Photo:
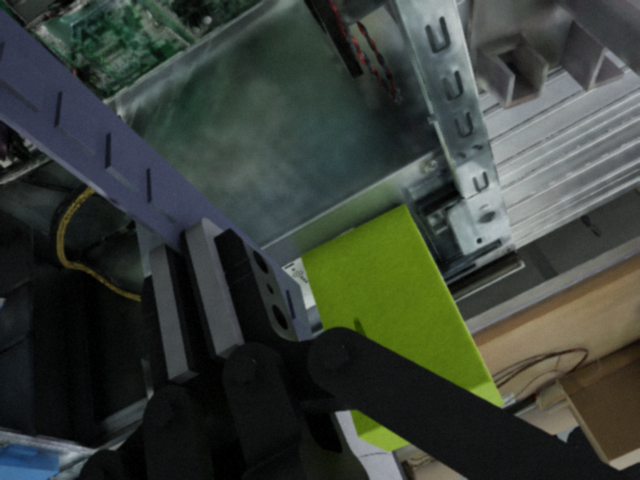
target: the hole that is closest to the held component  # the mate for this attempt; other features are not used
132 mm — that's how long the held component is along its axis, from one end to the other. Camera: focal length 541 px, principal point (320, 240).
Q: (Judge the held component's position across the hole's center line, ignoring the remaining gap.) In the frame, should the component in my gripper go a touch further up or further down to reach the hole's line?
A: down

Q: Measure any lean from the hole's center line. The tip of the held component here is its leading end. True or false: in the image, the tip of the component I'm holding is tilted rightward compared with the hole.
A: True

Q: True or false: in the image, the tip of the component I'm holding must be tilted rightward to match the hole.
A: False

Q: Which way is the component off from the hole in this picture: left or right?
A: left

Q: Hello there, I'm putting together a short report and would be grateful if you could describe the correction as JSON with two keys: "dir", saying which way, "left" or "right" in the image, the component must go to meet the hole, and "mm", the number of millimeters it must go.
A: {"dir": "right", "mm": 16}

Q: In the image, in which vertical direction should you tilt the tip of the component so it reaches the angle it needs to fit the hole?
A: Up

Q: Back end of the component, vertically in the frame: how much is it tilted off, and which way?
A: 3.9°, up

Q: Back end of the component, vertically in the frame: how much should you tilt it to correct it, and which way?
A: 3.9°, down
